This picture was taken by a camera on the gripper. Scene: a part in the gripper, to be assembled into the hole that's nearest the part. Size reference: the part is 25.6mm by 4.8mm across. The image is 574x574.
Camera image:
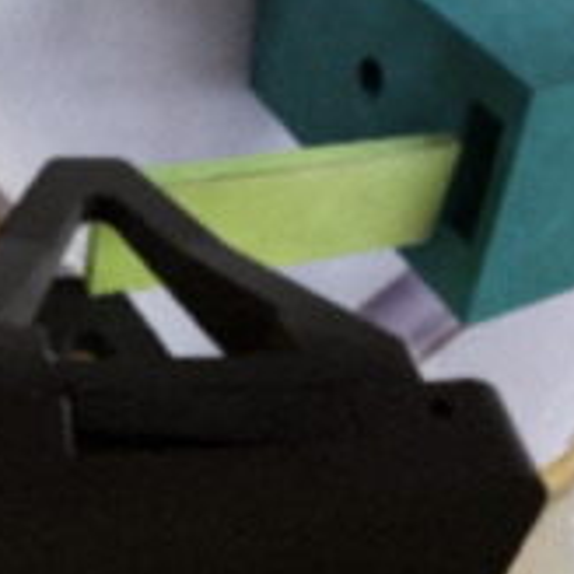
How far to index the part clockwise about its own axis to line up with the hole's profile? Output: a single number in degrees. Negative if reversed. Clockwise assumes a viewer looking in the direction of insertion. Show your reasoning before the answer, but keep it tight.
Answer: Across its leading end, its midline runs from (422, 234) to (455, 137)
Matched to the hole, that would run from (422, 235) to (455, 137)
So it's rolled about 1° clockwise
Answer: -1
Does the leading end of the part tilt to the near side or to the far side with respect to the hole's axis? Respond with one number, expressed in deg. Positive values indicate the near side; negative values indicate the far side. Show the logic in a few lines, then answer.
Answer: If it were straight, the part would be seen about 56° from end-on
It's seen about 54° from end-on
Its back end leans 56 - 54 = 2° to the near side, so its leading end points to the far side
Answer: -2
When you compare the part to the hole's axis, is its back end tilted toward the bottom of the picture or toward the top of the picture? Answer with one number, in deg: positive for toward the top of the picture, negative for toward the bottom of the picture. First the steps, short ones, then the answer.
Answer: Leading end at (438, 187)
50 mm back along its center line: (222, 219)
If it were straight, that would be at (226, 244)
The difference has a component of 25.3 px toward the top of the picture
At about 5.32 px/mm, that's 25.3 / 5.32 = 4.8 mm
Its back end leans asin(4.8 / 50) = 6° that way, so its leading end points toward the bottom of the picture
Answer: 6
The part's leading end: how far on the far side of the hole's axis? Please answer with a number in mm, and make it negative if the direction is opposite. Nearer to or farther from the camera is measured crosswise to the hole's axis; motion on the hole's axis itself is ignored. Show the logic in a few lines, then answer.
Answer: Leading end at (438, 187), hole at (471, 174)
Gap along the axis ≈ 2.2 mm
Pushed straight in, it lands at (447, 185)
Its miss has a component of 26.6 px to the far side
Scale that way ≈ 2.8 px/mm
Offset = 26.6 / 2.8 = 9.5 mm
Answer: 9.5
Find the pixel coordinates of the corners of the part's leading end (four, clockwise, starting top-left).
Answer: (449, 131), (461, 144), (428, 241), (416, 227)
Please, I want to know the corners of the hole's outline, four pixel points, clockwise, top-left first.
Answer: (472, 96), (504, 124), (470, 248), (441, 218)
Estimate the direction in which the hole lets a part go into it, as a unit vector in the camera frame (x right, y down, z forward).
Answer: [0.85, -0.22, 0.47]
